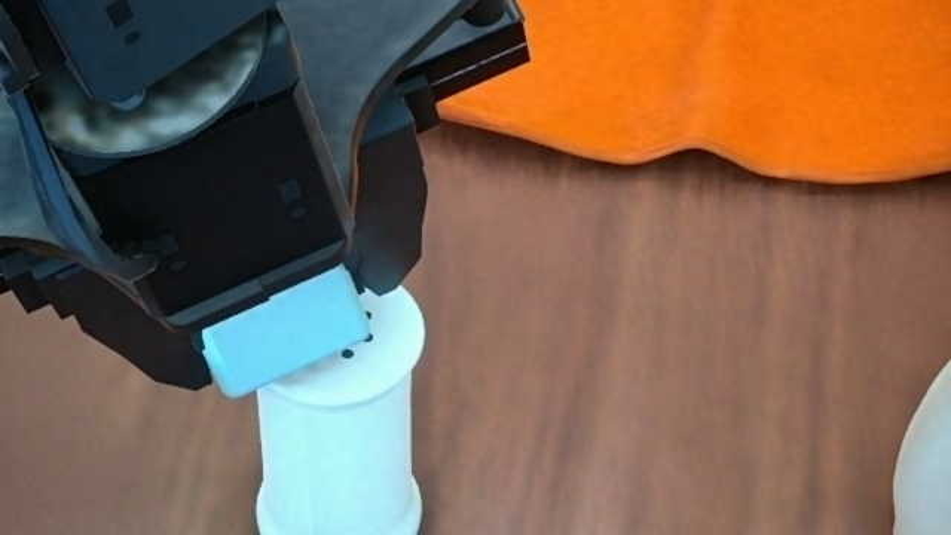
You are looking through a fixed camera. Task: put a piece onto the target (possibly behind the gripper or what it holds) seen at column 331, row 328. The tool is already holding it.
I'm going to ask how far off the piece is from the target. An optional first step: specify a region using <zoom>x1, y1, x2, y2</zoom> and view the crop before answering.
<zoom>50, 65, 520, 535</zoom>
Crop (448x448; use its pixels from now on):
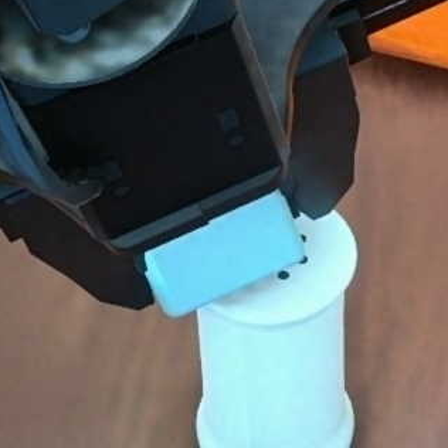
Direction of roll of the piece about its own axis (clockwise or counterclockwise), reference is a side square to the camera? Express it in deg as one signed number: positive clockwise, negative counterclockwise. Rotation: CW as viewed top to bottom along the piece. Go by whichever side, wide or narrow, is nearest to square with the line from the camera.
0
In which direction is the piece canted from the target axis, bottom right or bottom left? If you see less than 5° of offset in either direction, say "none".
right
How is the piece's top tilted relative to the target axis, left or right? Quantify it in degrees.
13° left
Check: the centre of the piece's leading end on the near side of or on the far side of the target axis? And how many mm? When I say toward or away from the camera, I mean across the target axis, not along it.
0 mm
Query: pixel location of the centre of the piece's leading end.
(217, 241)
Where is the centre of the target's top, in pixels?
(268, 250)
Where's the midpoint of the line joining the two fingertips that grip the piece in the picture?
(203, 209)
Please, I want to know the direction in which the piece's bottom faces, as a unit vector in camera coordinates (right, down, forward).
[0.21, 0.62, 0.76]
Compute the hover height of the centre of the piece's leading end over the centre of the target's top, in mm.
3
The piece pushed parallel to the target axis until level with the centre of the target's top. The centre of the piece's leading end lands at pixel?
(218, 254)
